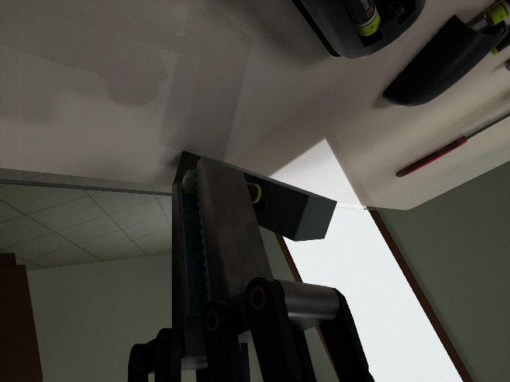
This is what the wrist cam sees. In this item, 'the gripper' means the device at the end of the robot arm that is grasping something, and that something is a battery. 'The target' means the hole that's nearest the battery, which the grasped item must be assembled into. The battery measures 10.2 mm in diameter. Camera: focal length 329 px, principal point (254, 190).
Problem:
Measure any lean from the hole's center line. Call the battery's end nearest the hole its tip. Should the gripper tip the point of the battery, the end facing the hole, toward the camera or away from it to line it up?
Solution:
Away from it

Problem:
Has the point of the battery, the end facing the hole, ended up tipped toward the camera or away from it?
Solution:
Toward the camera

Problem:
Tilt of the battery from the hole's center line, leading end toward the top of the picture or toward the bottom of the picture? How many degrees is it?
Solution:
down, 1°

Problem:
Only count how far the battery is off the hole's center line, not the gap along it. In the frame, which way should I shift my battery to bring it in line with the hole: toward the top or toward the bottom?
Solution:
bottom

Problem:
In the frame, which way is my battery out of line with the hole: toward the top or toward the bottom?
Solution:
top
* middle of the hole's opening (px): (256, 205)
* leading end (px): (255, 193)
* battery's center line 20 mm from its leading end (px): (227, 188)
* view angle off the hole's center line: 32°
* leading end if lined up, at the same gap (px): (253, 204)
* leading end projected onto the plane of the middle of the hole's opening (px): (258, 194)
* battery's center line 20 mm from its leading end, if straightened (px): (233, 190)
